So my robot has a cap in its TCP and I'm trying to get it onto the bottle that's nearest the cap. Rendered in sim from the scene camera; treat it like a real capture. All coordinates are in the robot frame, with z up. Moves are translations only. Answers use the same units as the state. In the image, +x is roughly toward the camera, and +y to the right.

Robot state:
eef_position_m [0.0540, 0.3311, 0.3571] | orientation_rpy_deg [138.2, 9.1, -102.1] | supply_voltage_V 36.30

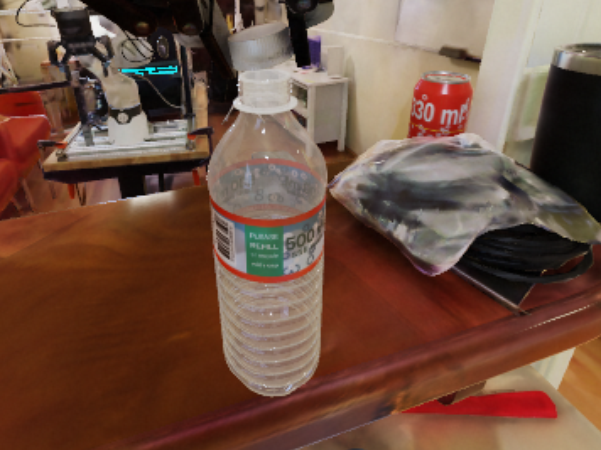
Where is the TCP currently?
[0.0540, 0.3311, 0.3571]
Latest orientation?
[138.2, 9.1, -102.1]
